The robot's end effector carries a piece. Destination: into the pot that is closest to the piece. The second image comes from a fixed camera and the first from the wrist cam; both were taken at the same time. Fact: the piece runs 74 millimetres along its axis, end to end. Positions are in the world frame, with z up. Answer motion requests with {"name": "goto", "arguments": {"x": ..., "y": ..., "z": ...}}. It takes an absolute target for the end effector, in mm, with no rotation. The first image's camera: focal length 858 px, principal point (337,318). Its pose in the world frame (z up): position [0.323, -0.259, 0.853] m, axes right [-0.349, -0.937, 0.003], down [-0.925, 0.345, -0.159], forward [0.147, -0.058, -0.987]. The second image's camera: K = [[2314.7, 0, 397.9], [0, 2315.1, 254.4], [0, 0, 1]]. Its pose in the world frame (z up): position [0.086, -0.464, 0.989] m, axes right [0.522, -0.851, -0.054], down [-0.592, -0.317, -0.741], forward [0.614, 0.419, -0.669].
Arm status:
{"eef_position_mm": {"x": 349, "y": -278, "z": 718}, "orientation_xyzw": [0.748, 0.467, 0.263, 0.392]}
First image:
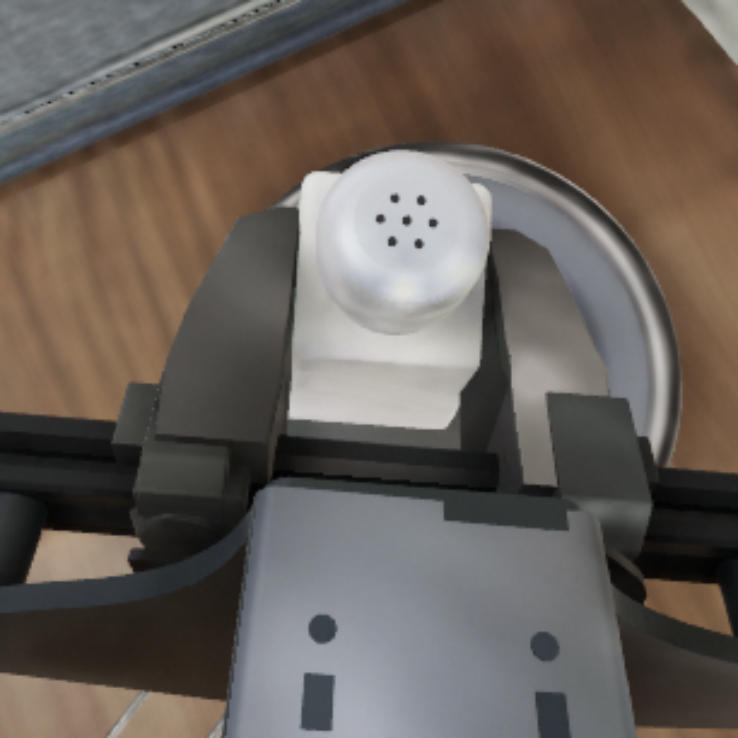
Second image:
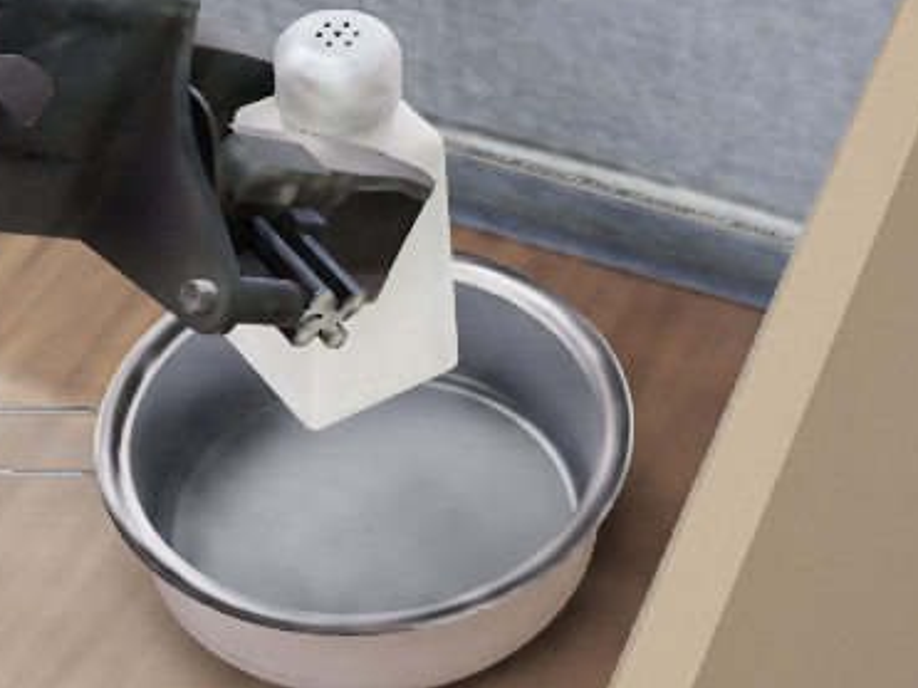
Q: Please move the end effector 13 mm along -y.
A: {"name": "goto", "arguments": {"x": 349, "y": -291, "z": 718}}
